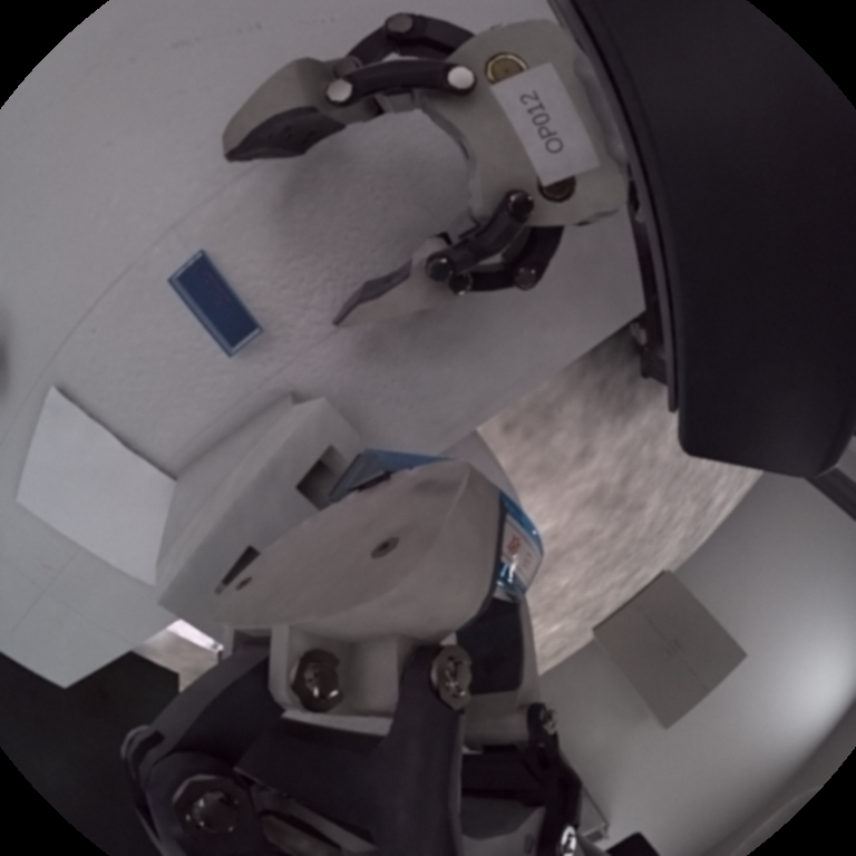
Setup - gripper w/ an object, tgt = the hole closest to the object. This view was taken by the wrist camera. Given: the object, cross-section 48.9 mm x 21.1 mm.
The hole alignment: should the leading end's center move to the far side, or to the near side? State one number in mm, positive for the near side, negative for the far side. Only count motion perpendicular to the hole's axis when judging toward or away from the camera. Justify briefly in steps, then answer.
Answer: Leading end at [389, 513], hole at [355, 506]
Gap along the axis ≈ 24.6 mm
Pushed straight in, it lands at [354, 504]
Its miss has a component of 0.8 px to the near side
Scale that way ≈ 2.11 px/mm
Offset = 0.8 / 2.11 = 0.4 mm
Answer: -0.4

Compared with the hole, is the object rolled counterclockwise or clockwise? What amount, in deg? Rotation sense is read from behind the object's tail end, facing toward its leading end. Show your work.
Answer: Across its leading end, its midline runs from [376, 534] to [403, 493]
Matched to the hole, that would run from [374, 533] to [403, 494]
So it's rolled about 4° counterclockwise
Answer: counterclockwise, 4°

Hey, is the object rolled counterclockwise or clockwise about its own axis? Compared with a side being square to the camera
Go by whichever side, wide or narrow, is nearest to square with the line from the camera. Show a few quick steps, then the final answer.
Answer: Across its leading end, its midline runs from [376, 534] to [403, 493]
Square to the camera, that would run from [382, 537] to [396, 489]
So it's rolled about 20° clockwise
Answer: clockwise

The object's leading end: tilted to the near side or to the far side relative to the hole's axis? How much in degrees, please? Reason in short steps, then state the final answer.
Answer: If it were straight, the object would be seen about 36° from end-on
It's seen about 33° from end-on
Its tail end leans 36 - 33 = 3° to the near side, so its leading end points to the far side
Answer: far side, 3°
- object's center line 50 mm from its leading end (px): [496, 541]
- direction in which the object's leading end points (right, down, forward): [-0.60, 0.04, 0.80]
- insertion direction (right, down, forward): [-0.66, 0.04, 0.75]
